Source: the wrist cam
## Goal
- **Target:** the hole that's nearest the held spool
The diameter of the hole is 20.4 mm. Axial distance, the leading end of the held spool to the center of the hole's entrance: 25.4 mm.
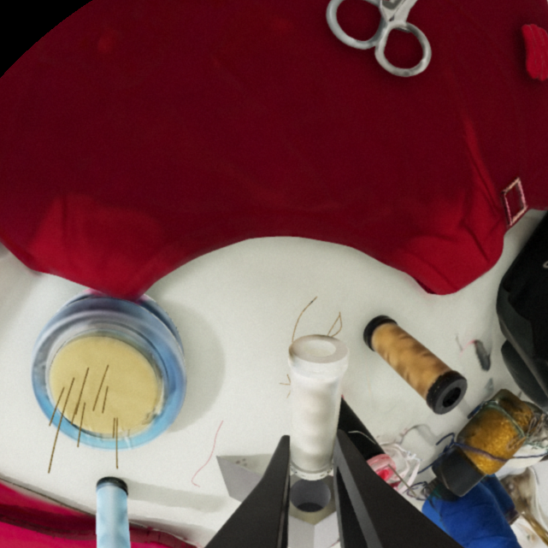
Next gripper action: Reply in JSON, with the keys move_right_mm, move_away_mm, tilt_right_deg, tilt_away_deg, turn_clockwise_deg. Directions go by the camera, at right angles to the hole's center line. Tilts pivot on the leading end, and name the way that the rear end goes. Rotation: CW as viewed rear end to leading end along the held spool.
{"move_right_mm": -0.3, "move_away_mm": -0.2, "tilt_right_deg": -1, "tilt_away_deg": -1, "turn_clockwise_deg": 0}
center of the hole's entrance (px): (309, 494)
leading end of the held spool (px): (311, 463)
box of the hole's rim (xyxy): [289, 477, 330, 512]
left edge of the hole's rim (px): (289, 493)
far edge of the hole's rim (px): (310, 477)
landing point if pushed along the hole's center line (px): (310, 493)
